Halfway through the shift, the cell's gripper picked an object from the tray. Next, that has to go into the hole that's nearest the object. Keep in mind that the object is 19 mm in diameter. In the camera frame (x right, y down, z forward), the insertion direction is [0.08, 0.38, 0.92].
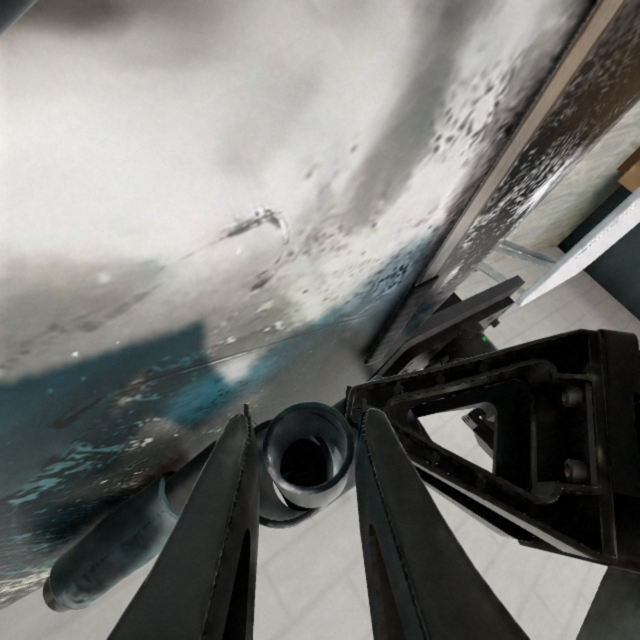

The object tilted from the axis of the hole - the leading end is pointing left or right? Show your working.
Leading end at [311, 467]
20 mm back along its center line: [308, 449]
If it were straight, that would be at [302, 462]
The difference has a component of 5.6 px right
At about 4.66 px/mm, that's 5.6 / 4.66 = 1.2 mm
Its tail end leans asin(1.2 / 20) = 3° that way, so its leading end points left
So: left
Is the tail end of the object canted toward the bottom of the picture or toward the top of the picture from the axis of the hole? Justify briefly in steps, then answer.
Leading end at [311, 467]
20 mm back along its center line: [308, 449]
If it were straight, that would be at [302, 462]
The difference has a component of 13.6 px toward the top of the picture
At about 4.92 px/mm, that's 13.6 / 4.92 = 2.8 mm
Its tail end leans asin(2.8 / 20) = 8° that way, so its leading end points toward the bottom of the picture
So: up
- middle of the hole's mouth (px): [281, 470]
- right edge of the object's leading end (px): [348, 468]
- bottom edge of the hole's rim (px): [279, 521]
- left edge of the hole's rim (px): [236, 470]
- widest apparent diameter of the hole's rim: 97 px
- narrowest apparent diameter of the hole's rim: 89 px
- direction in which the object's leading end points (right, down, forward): [0.01, 0.51, 0.86]
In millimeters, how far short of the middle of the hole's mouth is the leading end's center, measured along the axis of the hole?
Can't tell exactly when looking along the axis: about 0 to 11 mm. A side view would help.
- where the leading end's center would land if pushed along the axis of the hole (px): [312, 468]
